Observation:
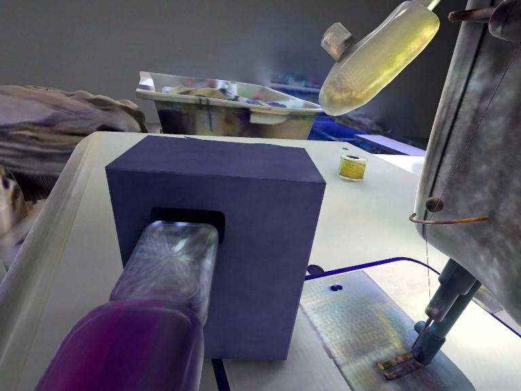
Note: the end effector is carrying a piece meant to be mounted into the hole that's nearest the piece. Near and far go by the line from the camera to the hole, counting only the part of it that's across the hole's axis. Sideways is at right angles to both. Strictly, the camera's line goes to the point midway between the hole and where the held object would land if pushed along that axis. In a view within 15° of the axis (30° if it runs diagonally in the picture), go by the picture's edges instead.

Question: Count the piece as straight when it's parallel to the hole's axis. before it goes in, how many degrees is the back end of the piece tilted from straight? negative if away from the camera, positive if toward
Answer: -7°
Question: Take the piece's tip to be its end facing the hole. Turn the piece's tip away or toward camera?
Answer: away
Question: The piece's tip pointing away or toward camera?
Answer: toward
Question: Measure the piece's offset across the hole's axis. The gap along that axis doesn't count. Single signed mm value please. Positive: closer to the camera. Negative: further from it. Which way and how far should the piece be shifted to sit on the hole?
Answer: 2
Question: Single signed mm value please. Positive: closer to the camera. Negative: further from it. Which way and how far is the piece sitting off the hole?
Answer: -2
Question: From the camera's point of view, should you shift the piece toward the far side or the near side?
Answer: The near side
